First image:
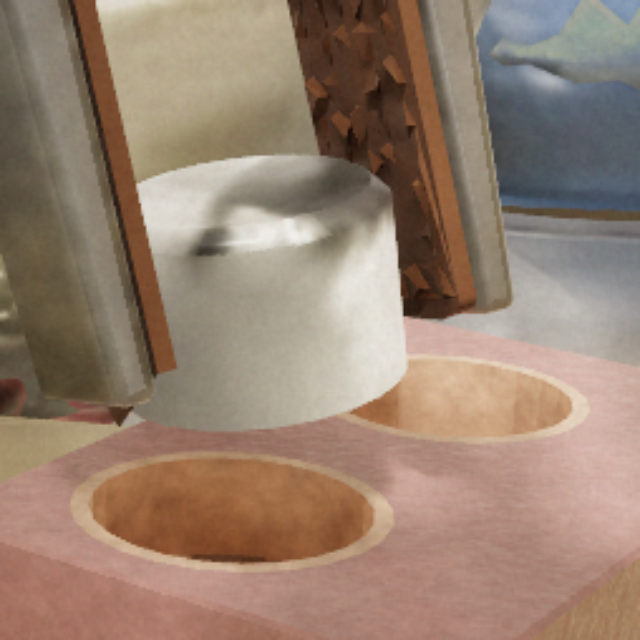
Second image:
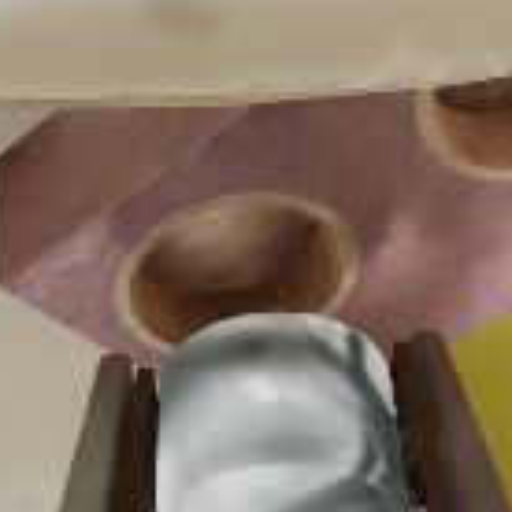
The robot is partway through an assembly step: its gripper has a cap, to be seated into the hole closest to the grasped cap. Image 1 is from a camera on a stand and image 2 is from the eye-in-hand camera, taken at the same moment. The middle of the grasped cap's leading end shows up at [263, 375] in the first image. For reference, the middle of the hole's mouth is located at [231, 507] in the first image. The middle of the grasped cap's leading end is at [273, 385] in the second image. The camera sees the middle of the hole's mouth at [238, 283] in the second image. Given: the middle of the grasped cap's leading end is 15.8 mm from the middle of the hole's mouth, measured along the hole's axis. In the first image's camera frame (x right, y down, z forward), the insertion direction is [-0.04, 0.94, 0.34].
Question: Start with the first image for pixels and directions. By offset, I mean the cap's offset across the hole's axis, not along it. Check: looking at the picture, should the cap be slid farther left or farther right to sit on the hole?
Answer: Farther left
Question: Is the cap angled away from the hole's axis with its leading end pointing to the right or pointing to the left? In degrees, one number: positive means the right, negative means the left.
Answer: 9
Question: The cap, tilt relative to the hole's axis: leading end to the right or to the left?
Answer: Right
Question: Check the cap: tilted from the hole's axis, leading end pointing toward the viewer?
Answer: No
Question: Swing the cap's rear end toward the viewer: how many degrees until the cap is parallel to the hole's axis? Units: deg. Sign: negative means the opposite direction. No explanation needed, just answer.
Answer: -3
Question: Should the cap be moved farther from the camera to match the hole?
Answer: Yes
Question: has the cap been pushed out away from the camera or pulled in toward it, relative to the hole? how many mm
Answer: pulled in toward the camera, 2 mm
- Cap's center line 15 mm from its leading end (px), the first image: [246, 237]
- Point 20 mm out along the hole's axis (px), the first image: [240, 329]
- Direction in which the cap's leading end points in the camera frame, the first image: [0.12, 0.92, 0.38]
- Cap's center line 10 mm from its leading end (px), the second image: [277, 451]
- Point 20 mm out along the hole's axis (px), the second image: [268, 400]
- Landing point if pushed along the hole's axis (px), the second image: [250, 295]
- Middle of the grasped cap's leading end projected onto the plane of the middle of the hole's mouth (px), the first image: [255, 516]
